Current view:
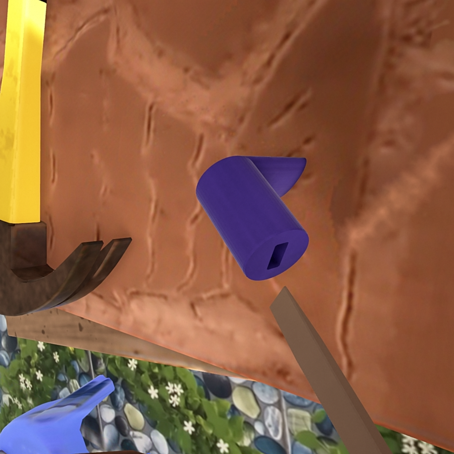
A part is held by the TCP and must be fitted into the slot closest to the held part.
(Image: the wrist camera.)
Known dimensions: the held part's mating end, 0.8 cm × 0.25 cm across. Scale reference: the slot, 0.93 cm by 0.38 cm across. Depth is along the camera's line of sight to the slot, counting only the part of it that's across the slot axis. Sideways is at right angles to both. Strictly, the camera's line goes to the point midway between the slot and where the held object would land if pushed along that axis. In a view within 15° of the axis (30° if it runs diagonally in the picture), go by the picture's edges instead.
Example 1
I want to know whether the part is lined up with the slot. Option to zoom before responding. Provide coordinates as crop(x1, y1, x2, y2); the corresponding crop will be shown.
crop(140, 180, 400, 440)
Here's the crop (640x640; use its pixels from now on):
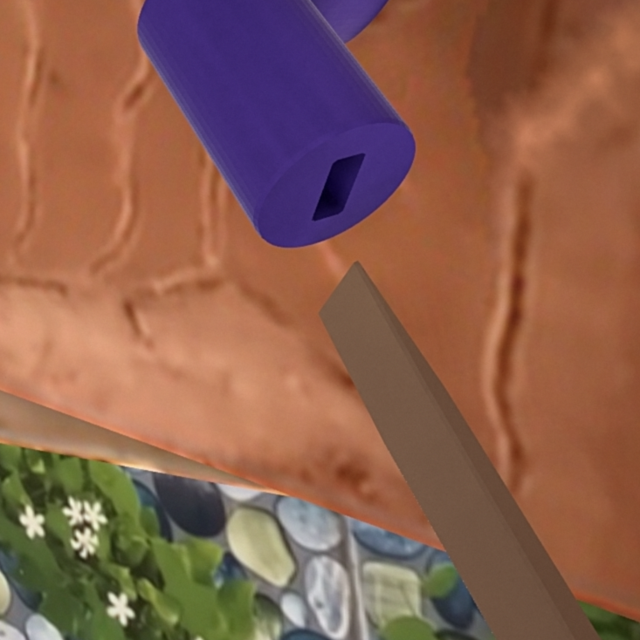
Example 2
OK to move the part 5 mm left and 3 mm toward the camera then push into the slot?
No. That move goes the wrong way. Tilt the part's tail end 2° right and 4° away from the camera, pivoting on its leading end. Twist it 17° counterclockwise, as seen from its tail end. Move the part 5 mm right and 3 mm toward the camera. Then guide it straight in.
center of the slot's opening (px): (338, 187)
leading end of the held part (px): (338, 288)
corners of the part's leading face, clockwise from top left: (354, 260), (361, 260), (322, 314), (315, 315)
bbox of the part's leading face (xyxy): [315, 260, 361, 315]
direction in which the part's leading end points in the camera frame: [-0.39, -0.67, 0.63]
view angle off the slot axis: 62°
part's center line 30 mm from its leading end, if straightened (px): (522, 570)
